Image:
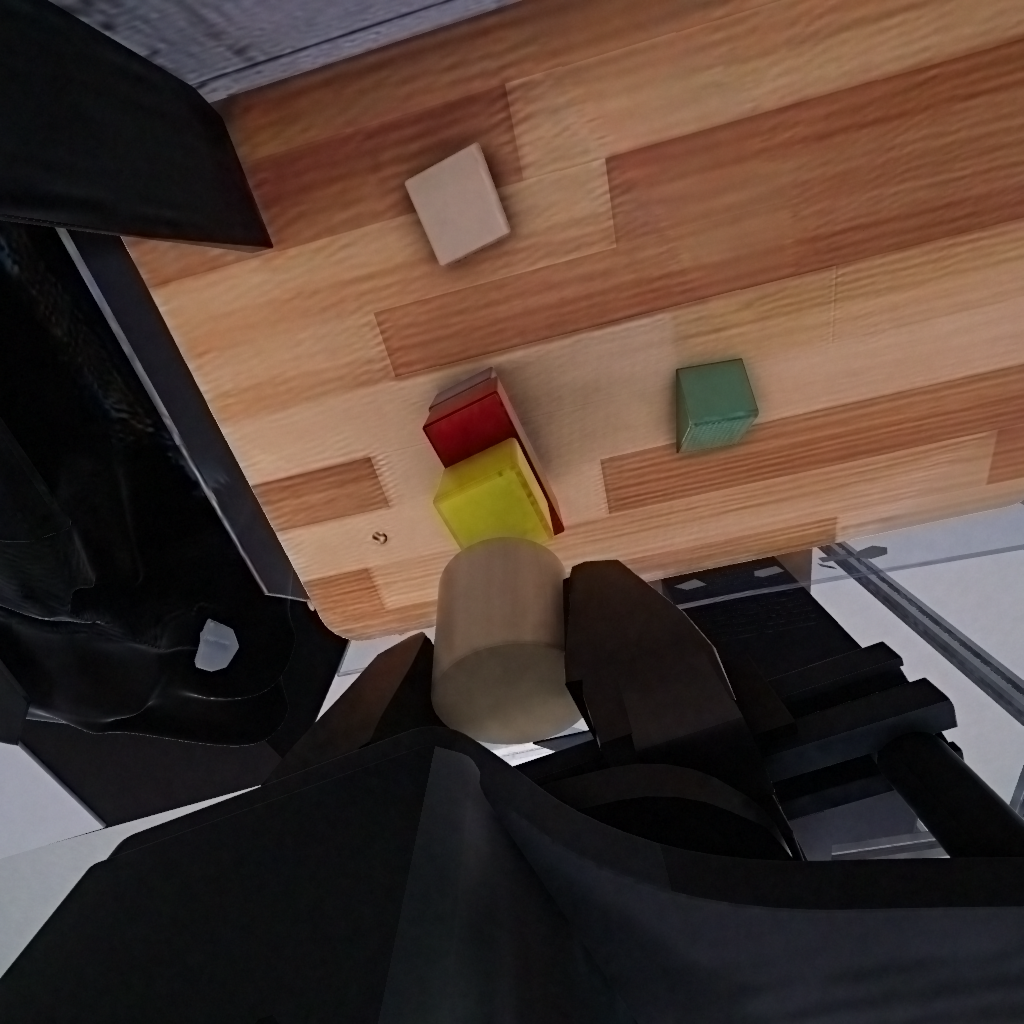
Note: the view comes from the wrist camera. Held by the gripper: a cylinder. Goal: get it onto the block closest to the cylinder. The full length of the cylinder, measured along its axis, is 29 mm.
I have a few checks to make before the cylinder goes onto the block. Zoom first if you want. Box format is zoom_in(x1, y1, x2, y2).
zoom_in(320, 360, 710, 750)
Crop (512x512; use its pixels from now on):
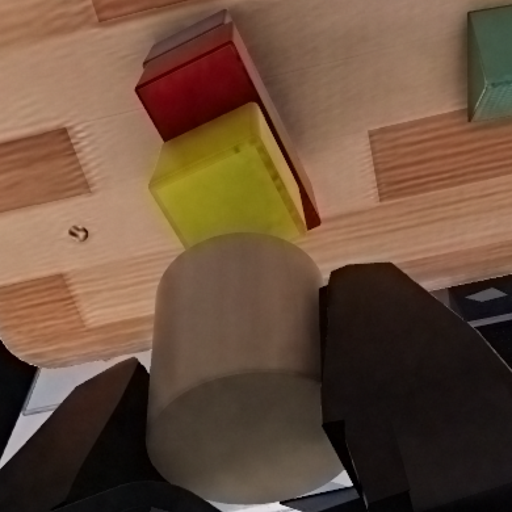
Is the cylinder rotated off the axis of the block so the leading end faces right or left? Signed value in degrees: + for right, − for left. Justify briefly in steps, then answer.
Leading end at (241, 299)
20 mm back along its center line: (250, 391)
If it were straight, that would be at (240, 381)
The difference has a component of 10.4 px right
At about 6.95 px/mm, that's 10.4 / 6.95 = 1.5 mm
Its back end leans asin(1.5 / 20) = 4° that way, so its leading end points left
Answer: -4
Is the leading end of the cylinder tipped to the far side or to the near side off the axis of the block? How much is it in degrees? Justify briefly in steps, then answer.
Leading end at (241, 299)
20 mm back along its center line: (250, 391)
If it were straight, that would be at (240, 381)
The difference has a component of 11.2 px to the far side
At about 5.32 px/mm, that's 11.2 / 5.32 = 2.1 mm
Its back end leans asin(2.1 / 20) = 6° that way, so its leading end points to the near side
Answer: near side, 6°
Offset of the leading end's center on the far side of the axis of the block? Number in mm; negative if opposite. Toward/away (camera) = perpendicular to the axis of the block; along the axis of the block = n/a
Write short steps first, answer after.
Leading end at (241, 299), block at (228, 213)
Gap along the axis ≈ 42.1 mm
Pushed straight on, it lands at (241, 193)
Its miss has a component of 21.2 px to the near side
Scale that way ≈ 3.82 px/mm
Offset = 21.2 / 3.82 = 5.5 mm
Answer: -5.5
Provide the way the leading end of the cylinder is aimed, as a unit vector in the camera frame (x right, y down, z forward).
[-0.08, -0.54, 0.84]
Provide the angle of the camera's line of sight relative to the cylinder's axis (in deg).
42°
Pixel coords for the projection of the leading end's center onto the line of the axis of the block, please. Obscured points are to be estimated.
(223, 325)
